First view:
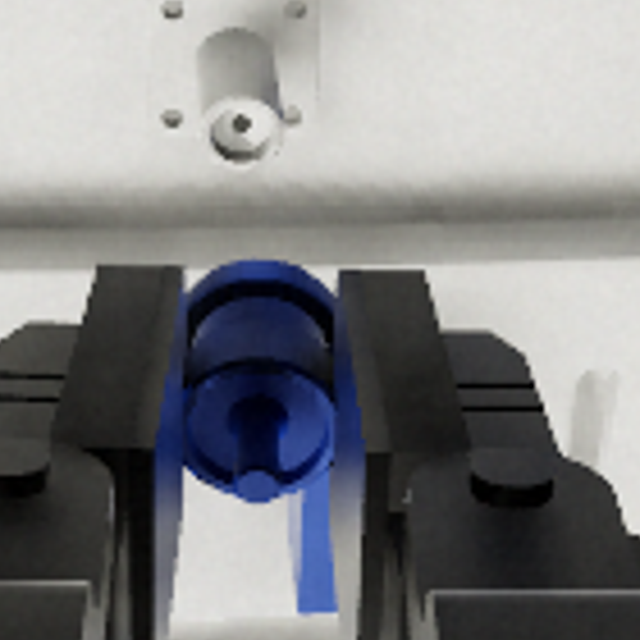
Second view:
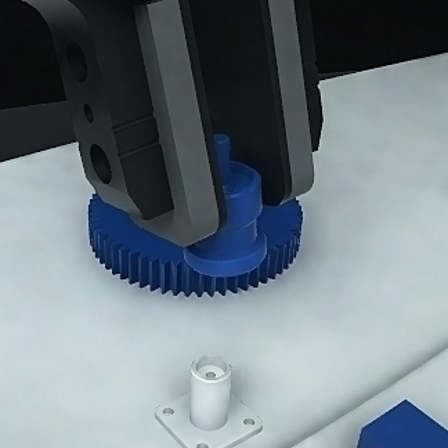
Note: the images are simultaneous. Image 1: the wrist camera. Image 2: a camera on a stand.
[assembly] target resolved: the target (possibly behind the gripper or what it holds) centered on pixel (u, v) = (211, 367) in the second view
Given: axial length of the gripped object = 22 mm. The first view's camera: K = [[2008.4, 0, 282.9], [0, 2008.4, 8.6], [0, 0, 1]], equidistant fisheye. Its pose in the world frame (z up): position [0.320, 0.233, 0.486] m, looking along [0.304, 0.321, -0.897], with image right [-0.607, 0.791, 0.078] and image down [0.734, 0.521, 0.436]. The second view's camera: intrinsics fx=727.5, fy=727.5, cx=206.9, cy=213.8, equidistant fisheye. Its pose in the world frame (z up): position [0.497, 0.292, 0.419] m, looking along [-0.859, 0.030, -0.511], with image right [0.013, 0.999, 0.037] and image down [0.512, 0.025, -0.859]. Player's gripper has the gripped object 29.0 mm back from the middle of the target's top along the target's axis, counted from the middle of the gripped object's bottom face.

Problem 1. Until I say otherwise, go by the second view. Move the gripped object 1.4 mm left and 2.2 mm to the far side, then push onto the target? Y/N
No. Swing the gripped object's back end 6° right, pivoting on its leading end. Then make that move, and slide it straight on.
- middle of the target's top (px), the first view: [242, 134]
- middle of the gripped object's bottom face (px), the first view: [259, 331]
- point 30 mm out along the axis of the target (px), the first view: [264, 312]
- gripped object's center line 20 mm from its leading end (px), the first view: [257, 468]
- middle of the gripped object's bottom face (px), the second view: [225, 254]
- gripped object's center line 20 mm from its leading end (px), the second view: [218, 151]
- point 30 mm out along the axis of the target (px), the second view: [218, 242]
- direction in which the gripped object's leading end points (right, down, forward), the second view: [0.06, 0.86, 0.51]
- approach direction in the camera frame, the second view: [-0.04, 0.86, 0.51]
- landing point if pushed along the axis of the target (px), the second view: [217, 374]
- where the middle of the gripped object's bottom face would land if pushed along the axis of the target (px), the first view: [239, 158]
